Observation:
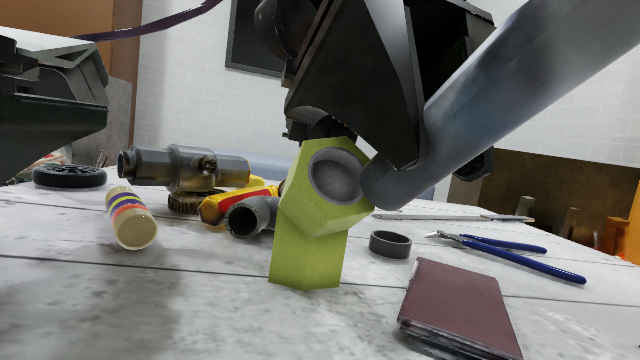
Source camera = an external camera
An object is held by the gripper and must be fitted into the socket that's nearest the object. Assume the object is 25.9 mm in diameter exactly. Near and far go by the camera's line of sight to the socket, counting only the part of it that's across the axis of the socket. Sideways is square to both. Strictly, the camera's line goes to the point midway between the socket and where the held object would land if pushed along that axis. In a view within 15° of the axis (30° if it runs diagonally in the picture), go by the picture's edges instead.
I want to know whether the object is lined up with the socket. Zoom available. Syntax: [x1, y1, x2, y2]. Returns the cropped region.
[230, 10, 540, 320]
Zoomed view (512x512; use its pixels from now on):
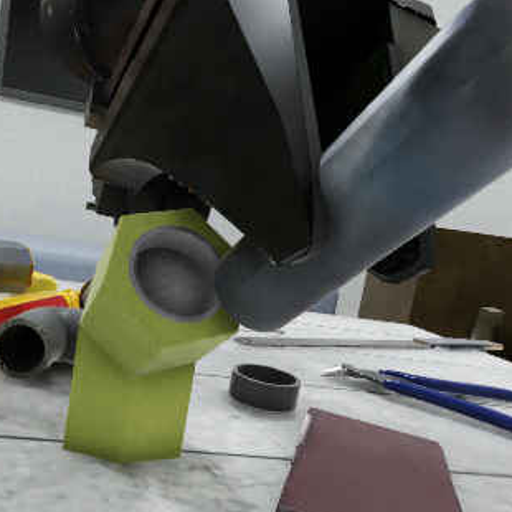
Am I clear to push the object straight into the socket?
Not yet. Tilt the object's tail end 6° nearer to the camera, pivoting on its leading end. Shift the object 18.6 mm toward the top of the picture and 9.5 mm nearer to the camera. Then guide it straight in.
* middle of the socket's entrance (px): [180, 272]
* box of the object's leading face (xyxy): [212, 252, 291, 333]
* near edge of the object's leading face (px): [229, 316]
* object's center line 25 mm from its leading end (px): [307, 245]
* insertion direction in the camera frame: [-0.31, 0.41, 0.86]
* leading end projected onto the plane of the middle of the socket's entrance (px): [243, 299]
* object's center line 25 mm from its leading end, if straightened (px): [302, 251]
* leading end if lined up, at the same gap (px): [187, 263]
